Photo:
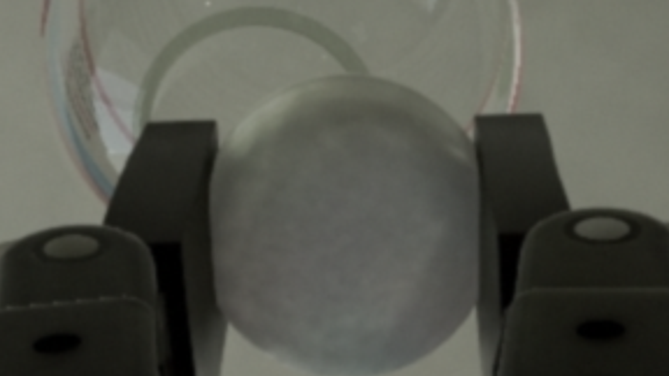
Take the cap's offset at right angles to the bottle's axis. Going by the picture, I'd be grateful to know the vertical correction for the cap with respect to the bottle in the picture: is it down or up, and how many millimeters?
Up, 3 mm

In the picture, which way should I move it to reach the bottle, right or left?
left

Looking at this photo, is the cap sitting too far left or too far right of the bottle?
It's sitting too far right.
